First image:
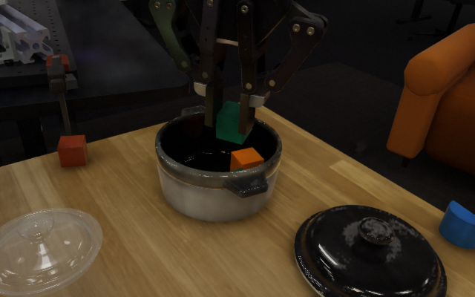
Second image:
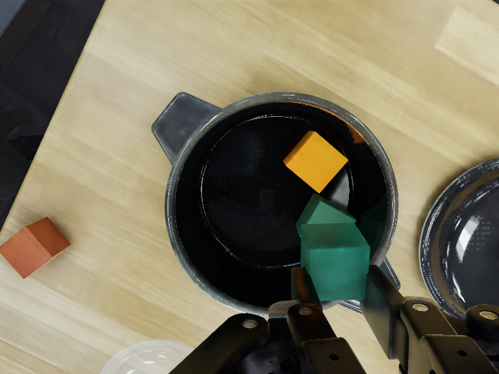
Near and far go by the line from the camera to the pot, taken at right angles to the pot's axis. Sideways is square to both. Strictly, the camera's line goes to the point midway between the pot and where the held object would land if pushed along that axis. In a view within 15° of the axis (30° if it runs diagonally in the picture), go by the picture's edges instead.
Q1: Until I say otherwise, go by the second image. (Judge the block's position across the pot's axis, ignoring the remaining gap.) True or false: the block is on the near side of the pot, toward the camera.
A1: False
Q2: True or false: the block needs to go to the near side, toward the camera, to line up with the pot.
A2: True
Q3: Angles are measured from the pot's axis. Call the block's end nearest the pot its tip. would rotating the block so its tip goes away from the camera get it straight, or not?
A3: yes
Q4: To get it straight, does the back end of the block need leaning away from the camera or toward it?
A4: Toward the camera
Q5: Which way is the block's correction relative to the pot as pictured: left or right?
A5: Left
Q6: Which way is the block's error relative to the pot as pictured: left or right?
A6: Right
